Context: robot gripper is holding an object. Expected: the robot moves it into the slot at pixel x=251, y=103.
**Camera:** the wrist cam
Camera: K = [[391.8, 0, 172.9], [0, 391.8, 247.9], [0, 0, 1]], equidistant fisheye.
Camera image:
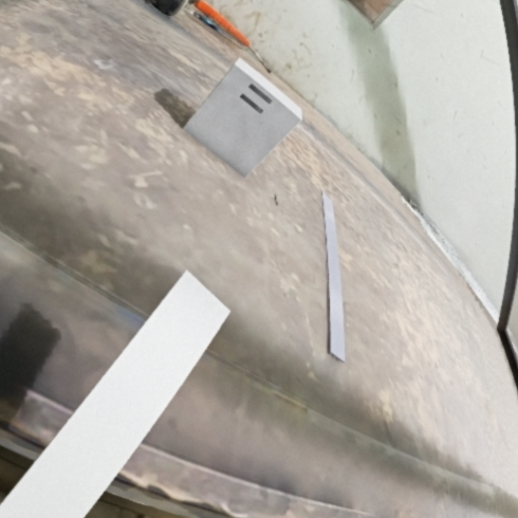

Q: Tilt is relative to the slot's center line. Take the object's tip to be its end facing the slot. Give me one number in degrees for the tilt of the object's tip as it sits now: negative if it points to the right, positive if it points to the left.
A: -15°
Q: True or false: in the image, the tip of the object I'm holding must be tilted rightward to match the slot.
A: False
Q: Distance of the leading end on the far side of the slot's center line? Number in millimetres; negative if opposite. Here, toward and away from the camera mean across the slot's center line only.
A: -11.5
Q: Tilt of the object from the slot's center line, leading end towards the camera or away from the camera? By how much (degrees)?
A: Towards, 15°
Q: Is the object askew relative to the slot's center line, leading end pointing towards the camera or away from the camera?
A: Towards
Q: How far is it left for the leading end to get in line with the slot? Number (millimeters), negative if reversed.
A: 8.6
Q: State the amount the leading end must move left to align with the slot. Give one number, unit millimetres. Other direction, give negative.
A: 8.6
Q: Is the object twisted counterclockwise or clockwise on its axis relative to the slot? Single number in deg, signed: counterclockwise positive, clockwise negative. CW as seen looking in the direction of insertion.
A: -1
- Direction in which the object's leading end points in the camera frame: [0.54, -0.66, 0.53]
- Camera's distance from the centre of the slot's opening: 35.9 cm
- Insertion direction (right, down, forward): [0.27, -0.59, 0.76]
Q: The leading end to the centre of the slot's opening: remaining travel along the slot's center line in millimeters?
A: Hard to tell from this far: about 228 to 265 mm. A closer look would help.
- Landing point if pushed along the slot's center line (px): x=264, y=95
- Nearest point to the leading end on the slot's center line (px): x=177, y=304
